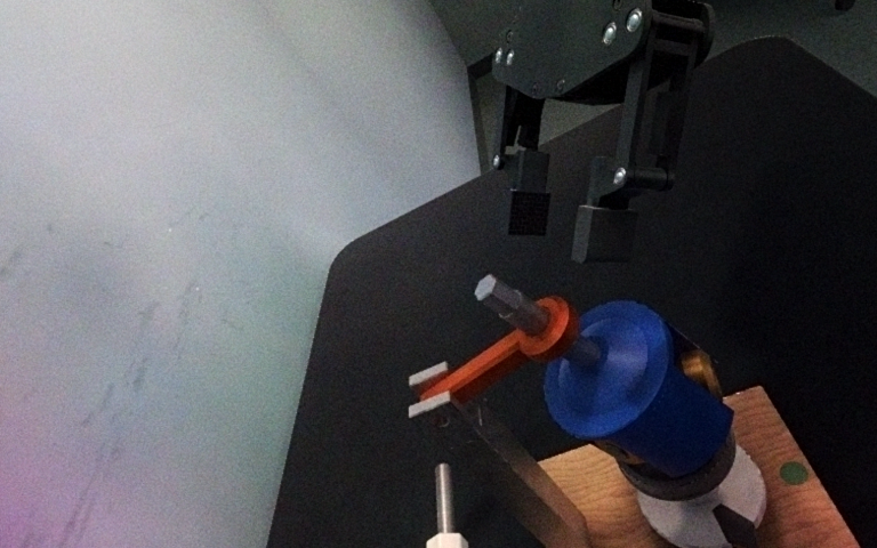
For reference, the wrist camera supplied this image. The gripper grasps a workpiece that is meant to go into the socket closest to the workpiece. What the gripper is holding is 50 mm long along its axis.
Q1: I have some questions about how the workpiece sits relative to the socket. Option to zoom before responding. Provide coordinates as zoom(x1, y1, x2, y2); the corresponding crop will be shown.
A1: zoom(340, 358, 530, 548)
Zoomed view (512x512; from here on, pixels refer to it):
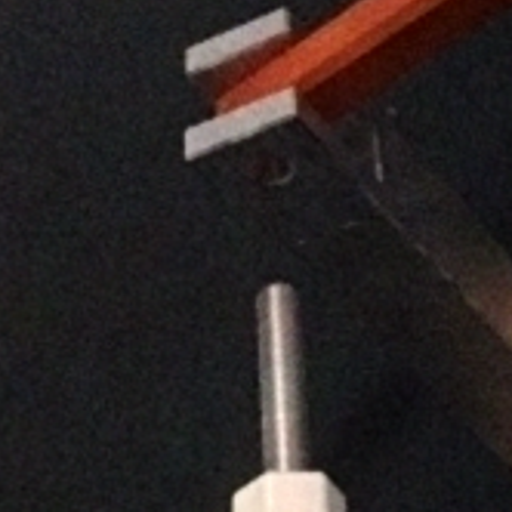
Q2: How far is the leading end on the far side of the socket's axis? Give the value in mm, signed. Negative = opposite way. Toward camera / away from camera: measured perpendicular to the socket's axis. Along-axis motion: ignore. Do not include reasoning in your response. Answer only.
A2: -7
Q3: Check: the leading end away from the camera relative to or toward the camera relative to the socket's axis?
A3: Toward
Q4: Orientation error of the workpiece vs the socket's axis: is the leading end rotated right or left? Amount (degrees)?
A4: Left, 1 degree
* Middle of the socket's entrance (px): (271, 170)
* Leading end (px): (278, 291)
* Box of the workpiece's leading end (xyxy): [256, 279, 299, 302]
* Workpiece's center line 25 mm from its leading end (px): (287, 468)
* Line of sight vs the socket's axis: 54 degrees
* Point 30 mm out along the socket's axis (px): (278, 348)
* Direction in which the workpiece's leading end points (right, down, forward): [-0.04, -0.64, 0.76]
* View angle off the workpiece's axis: 59 degrees
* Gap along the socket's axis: 26 mm
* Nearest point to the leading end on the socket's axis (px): (277, 320)
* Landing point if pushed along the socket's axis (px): (272, 141)
